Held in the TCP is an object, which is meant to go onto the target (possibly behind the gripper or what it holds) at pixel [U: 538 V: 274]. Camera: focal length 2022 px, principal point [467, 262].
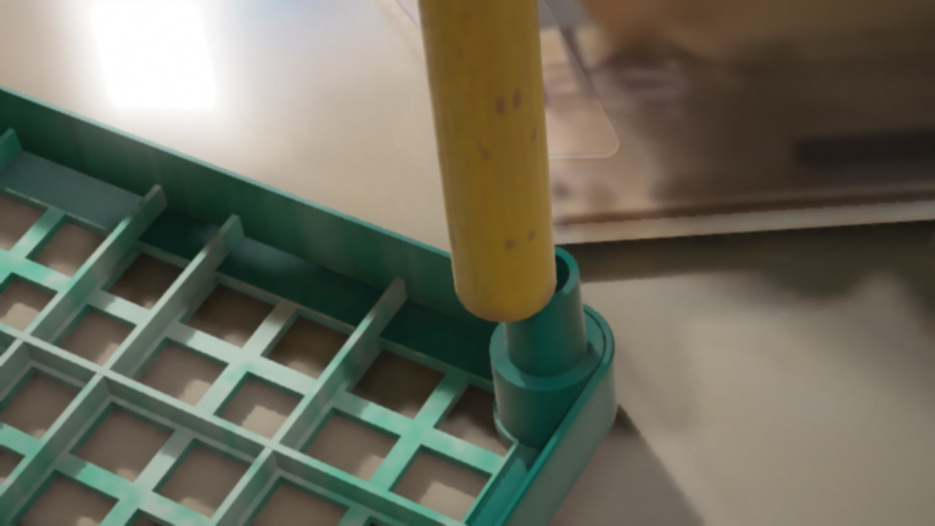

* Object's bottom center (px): [505, 281]
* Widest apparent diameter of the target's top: 80 px
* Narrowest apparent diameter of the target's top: 60 px
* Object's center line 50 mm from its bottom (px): [487, 104]
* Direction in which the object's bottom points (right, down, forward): [0.08, 0.62, 0.78]
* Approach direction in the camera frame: [0.09, 0.66, 0.74]
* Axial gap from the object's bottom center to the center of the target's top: 3.1 mm
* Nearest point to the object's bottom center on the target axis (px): [537, 263]
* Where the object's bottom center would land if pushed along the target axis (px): [507, 292]
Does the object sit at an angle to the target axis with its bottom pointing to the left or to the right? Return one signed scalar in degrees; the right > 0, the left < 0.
-1
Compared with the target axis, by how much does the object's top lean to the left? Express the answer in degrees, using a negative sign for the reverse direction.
-1
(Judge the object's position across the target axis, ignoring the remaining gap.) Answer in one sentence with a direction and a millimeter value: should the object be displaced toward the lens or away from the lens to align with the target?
It should be displaced 3.7 mm away from the lens.
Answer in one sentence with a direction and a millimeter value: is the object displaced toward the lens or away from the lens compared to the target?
It is displaced 3.7 mm toward the lens.
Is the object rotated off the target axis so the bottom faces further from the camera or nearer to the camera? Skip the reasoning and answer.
Further
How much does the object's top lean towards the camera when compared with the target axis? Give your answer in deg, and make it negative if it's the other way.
4
